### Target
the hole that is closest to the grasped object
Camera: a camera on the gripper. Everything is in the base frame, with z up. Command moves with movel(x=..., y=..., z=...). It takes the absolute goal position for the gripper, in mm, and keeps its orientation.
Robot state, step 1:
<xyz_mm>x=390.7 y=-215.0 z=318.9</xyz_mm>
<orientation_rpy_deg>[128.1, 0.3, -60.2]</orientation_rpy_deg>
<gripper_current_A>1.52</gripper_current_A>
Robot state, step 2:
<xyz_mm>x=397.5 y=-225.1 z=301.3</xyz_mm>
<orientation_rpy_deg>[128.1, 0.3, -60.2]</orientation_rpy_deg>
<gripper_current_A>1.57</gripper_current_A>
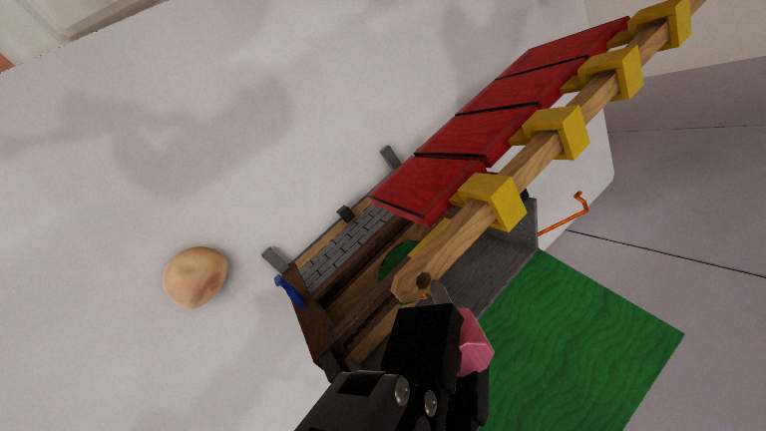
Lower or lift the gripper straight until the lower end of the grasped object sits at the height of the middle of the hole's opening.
movel(x=397.5, y=-225.1, z=297.1)
